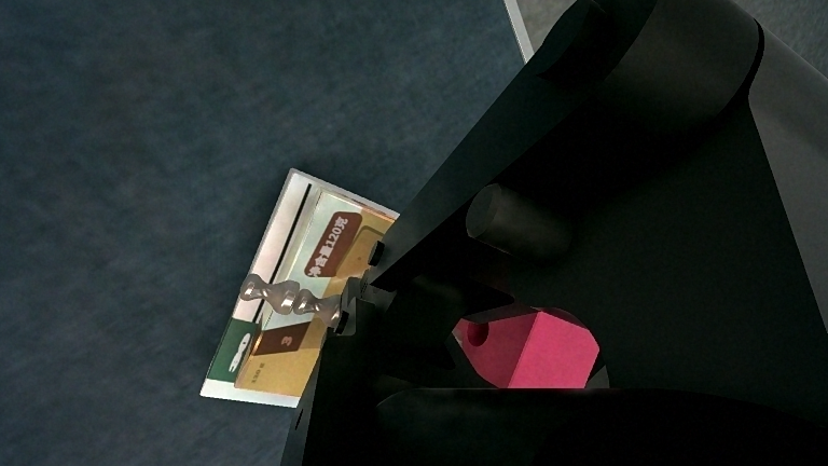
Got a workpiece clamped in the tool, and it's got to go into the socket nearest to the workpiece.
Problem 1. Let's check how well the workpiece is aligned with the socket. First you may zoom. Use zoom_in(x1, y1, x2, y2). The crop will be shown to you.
zoom_in(400, 310, 510, 420)
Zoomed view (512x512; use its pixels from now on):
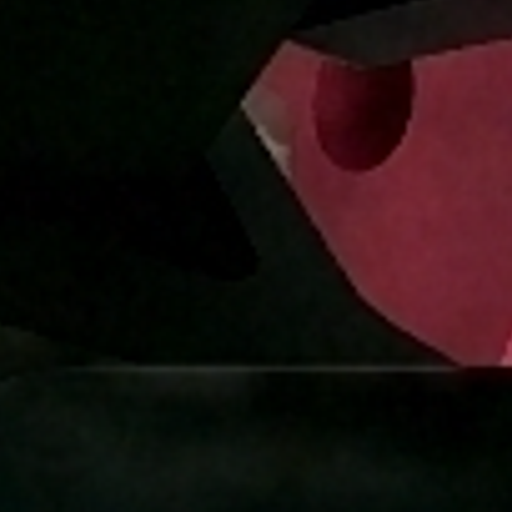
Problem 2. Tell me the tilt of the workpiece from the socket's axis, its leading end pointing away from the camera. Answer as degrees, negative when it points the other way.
-2.3
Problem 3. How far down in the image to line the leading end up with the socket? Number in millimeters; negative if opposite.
-6.8
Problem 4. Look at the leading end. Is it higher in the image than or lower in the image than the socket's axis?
Lower
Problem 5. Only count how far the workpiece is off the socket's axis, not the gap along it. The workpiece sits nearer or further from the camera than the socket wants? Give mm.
Further, 7.7 mm.
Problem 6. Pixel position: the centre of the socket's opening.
(361, 95)
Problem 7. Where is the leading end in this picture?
(260, 155)
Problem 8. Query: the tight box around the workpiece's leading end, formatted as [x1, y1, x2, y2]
[223, 90, 300, 222]
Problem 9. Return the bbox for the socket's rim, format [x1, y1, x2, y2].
[313, 21, 414, 173]
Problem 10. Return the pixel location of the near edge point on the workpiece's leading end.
(297, 166)
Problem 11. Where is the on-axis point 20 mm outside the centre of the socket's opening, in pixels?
(165, 40)
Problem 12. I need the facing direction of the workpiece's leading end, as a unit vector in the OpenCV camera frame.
[0.86, 0.35, 0.38]
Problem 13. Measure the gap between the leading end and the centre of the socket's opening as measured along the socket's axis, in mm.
3.0 mm
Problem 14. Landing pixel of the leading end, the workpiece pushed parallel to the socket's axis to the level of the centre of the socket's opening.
(288, 162)
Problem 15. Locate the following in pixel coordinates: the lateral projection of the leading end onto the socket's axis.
(333, 88)
